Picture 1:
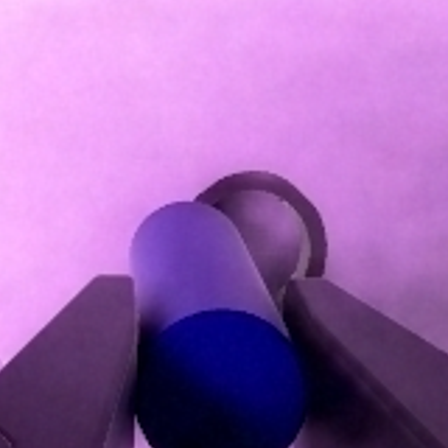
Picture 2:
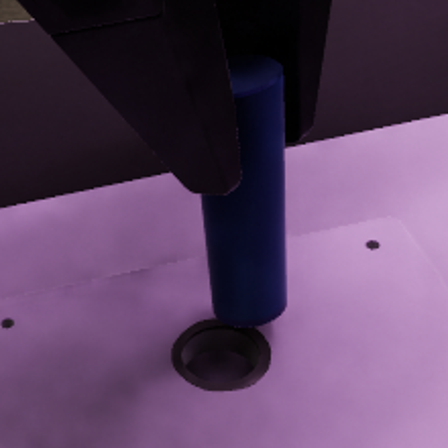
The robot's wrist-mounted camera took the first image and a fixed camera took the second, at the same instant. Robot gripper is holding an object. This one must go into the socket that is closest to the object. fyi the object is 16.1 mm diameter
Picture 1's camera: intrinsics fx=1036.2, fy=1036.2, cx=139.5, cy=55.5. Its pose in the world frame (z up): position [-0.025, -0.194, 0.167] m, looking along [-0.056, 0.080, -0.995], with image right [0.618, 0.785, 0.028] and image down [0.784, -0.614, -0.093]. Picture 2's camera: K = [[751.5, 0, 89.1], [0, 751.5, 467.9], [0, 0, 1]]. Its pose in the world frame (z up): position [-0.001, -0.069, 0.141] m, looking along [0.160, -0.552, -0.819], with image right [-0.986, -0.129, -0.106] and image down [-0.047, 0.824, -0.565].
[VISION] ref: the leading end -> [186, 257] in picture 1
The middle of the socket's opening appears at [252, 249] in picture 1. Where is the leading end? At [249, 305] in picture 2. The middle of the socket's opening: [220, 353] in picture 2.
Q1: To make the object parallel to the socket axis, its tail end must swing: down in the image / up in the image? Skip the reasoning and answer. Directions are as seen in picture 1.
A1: up
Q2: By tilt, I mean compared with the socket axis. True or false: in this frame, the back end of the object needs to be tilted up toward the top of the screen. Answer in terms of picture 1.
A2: True
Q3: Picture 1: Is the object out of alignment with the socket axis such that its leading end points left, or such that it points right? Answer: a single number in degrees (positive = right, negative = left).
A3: 0
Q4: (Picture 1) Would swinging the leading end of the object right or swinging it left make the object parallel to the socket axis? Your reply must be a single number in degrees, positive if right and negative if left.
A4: 0
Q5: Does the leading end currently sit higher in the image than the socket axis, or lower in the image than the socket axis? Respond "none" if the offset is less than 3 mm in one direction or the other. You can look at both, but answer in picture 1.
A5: none
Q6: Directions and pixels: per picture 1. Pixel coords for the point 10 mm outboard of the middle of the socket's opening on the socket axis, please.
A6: [262, 256]
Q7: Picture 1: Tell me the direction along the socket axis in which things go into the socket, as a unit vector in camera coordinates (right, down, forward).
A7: [-0.03, 0.09, 1.00]
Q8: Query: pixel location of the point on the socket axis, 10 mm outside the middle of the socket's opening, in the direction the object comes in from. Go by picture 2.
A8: [222, 320]
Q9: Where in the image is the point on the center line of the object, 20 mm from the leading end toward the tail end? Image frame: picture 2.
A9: [244, 225]
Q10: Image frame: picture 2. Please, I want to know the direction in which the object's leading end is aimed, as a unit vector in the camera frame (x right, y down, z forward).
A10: [0.21, 0.65, 0.73]
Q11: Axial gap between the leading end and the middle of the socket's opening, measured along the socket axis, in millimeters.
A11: 6.6 mm
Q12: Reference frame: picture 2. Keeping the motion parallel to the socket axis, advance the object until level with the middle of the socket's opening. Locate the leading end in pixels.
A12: [247, 327]
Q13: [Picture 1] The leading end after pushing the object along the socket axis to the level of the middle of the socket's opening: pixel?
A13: [183, 253]
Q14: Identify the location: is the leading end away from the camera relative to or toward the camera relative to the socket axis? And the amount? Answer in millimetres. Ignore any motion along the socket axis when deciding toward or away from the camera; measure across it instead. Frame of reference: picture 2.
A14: 8.4 mm away
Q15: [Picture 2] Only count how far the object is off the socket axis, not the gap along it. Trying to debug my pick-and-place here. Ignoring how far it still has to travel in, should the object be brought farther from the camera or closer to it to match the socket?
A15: Closer
